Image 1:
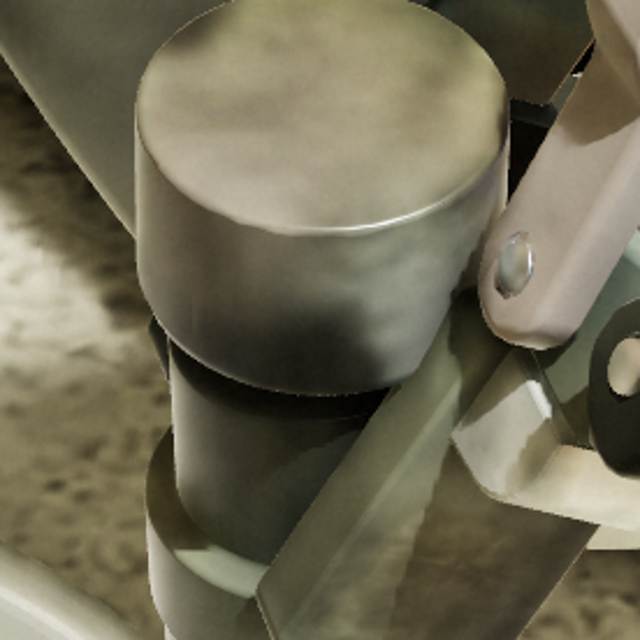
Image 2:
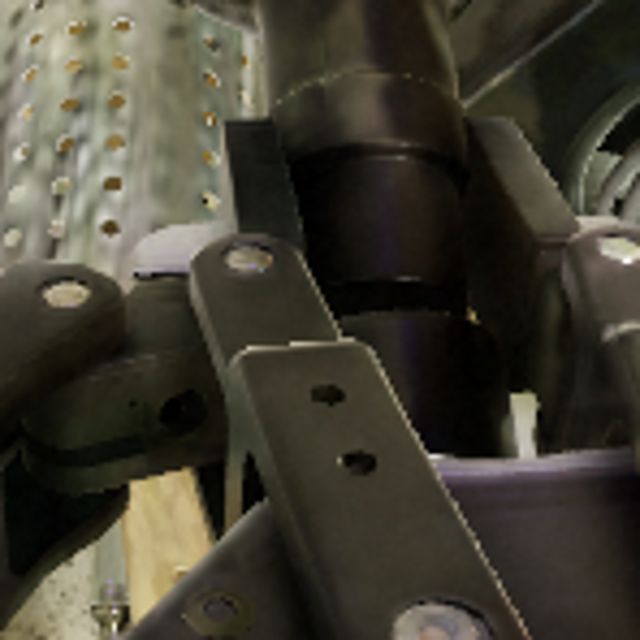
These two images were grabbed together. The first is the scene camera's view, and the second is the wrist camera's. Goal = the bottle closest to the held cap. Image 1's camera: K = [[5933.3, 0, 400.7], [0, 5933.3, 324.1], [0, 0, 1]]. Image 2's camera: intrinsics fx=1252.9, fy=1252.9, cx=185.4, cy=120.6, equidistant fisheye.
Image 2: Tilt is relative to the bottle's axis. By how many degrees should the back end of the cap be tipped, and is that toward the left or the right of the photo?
3°, toward the left.
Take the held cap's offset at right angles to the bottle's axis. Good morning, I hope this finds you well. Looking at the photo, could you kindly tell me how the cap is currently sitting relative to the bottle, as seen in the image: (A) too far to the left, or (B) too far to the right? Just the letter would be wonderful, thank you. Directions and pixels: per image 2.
B
